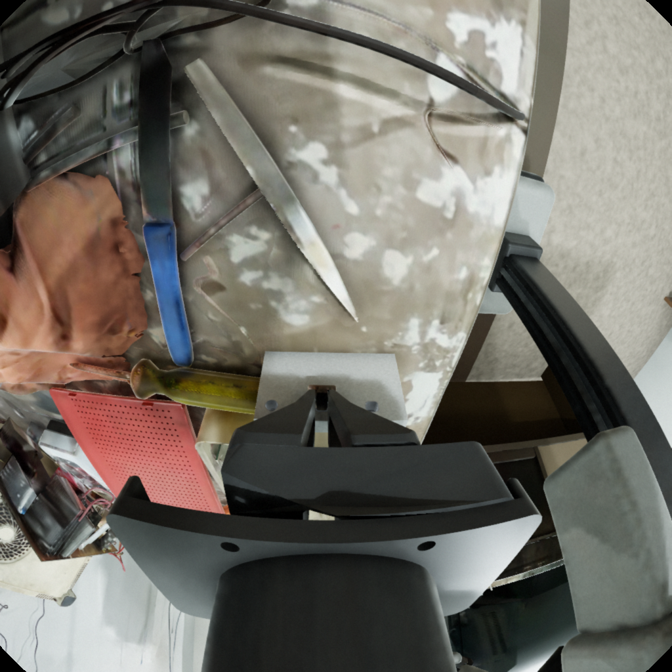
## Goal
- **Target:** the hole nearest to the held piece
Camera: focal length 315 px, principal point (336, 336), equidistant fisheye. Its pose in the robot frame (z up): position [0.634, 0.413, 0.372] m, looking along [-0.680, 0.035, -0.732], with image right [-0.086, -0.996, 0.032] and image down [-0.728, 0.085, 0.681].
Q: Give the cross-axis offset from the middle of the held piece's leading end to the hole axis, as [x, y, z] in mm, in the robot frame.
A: [0.0, -0.3, -4.9]
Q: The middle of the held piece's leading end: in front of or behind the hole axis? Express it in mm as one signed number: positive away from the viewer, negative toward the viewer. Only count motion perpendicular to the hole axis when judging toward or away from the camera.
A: -5.0
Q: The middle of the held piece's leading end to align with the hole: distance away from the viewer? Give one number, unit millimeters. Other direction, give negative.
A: +5.0
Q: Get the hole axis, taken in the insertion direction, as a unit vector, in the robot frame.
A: [-0.99, 0.14, 0.00]
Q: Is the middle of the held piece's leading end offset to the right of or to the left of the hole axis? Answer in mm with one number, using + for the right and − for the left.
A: -0.2
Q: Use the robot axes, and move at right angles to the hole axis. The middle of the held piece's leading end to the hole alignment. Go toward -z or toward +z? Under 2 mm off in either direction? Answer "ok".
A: -z
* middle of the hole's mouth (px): (321, 406)
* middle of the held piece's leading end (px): (321, 407)
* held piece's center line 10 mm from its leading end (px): (322, 393)
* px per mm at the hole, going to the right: 1.8
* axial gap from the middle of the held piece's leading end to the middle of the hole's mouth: 6.4 mm
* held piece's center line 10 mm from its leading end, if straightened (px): (321, 395)
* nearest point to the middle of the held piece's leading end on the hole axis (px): (322, 399)
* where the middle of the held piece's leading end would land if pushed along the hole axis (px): (321, 414)
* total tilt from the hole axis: 7°
